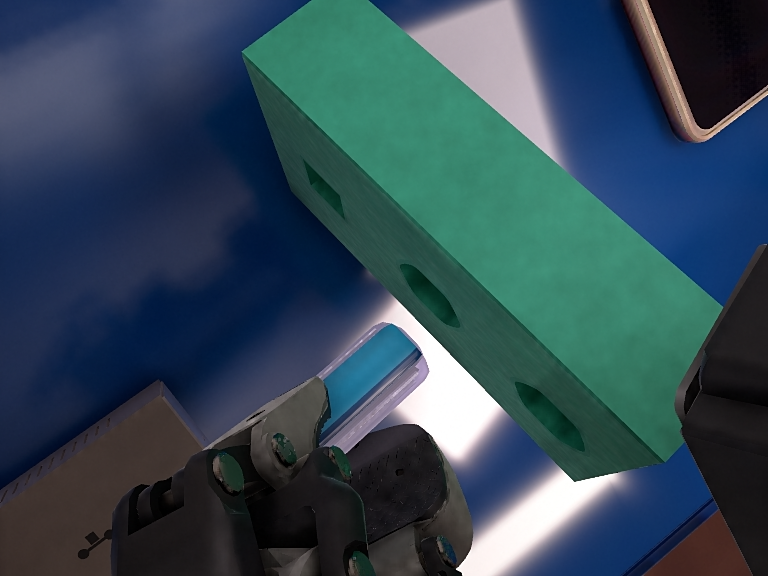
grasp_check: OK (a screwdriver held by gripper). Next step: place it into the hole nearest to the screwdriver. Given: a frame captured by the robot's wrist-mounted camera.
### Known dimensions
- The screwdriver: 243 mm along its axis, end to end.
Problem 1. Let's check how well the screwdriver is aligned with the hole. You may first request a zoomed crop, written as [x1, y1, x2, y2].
[320, 210, 610, 500]
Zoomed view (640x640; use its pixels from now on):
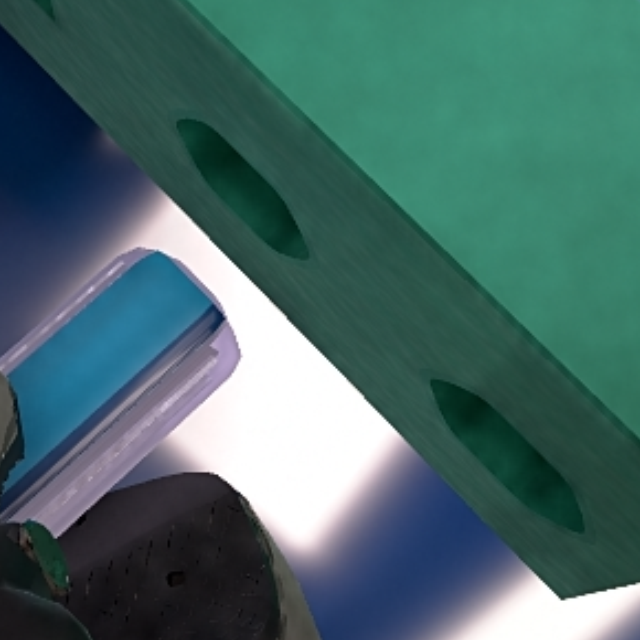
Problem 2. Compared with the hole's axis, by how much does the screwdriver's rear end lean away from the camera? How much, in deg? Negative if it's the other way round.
-4
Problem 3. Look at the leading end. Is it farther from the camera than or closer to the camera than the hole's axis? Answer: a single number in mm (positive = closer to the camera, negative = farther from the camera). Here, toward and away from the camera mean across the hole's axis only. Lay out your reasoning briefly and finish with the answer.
Leading end at (198, 293), hole at (241, 189)
Gap along the axis ≈ 16.9 mm
Pushed straight in, it lands at (286, 214)
Its miss has a component of 16.4 px closer to the camera
Scale that way ≈ 1.67 px/mm
Offset = 16.4 / 1.67 = 9.8 mm
Final answer: 9.8
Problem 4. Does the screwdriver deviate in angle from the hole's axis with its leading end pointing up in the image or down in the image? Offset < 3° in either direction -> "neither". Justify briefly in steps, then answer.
Leading end at (198, 293)
30 mm back along its center line: (36, 438)
If it were straight, that would be at (36, 439)
The difference has a component of 0.9 px up in the image
At about 7.45 px/mm, that's 0.9 / 7.45 = 0.1 mm
Its rear end leans asin(0.1 / 30) = 0° that way
Final answer: neither
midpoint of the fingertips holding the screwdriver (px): (2, 441)
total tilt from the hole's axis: 4°
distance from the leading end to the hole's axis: 12.0 mm
